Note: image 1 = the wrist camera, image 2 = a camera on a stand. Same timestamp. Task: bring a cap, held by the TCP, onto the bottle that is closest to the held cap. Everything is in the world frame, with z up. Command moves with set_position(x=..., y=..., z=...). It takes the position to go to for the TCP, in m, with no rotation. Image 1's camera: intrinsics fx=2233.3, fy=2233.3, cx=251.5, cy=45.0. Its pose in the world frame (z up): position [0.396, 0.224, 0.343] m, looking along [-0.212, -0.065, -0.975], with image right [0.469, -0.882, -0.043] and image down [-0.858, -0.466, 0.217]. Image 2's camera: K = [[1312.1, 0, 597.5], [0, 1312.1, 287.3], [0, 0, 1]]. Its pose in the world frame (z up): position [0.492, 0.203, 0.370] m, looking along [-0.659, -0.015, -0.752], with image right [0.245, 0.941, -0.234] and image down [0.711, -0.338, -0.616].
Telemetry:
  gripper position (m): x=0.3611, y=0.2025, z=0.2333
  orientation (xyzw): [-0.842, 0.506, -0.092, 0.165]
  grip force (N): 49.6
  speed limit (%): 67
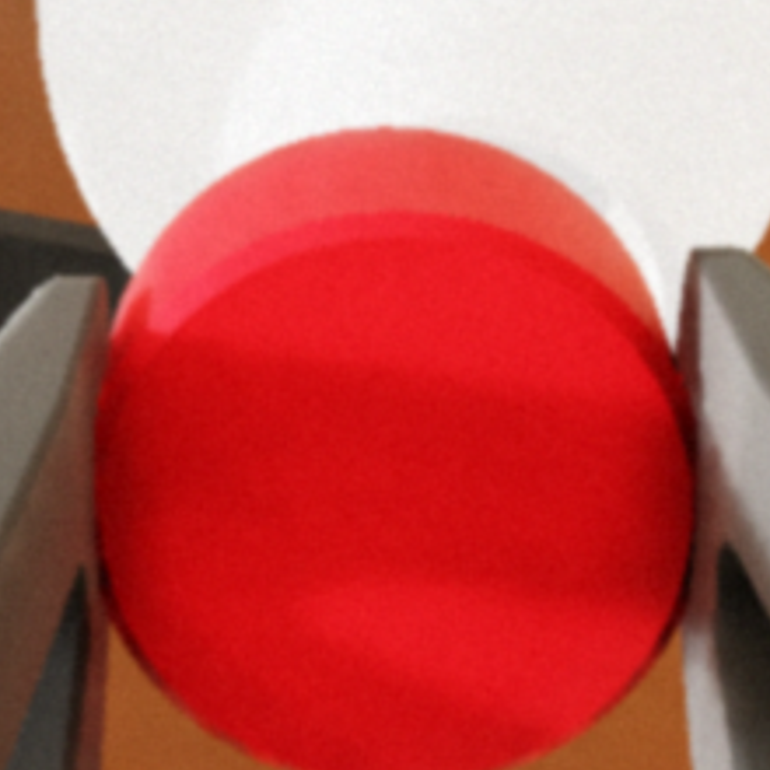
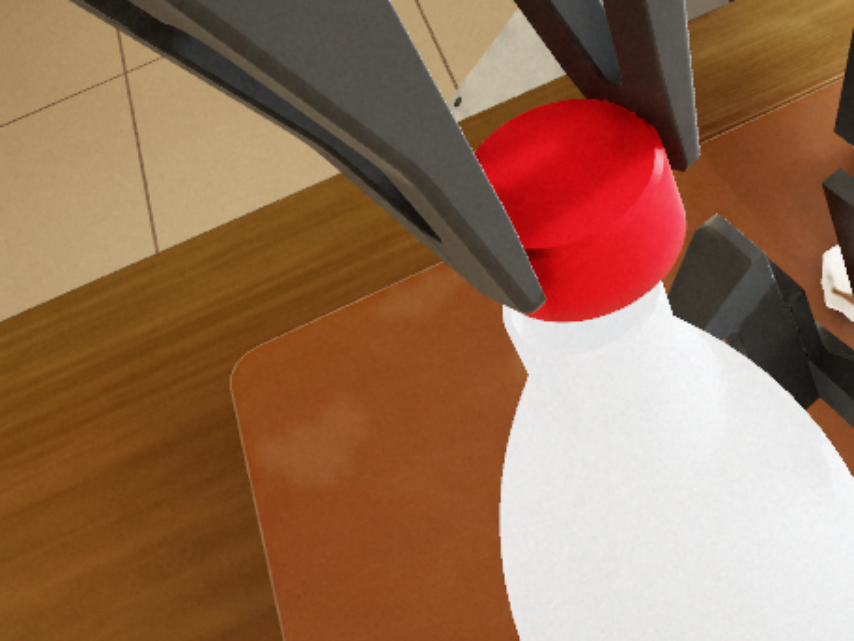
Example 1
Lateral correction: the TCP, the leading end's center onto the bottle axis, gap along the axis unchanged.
set_position(x=0.3654, y=0.1991, z=0.2333)
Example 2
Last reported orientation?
[-0.842, 0.506, -0.092, 0.165]
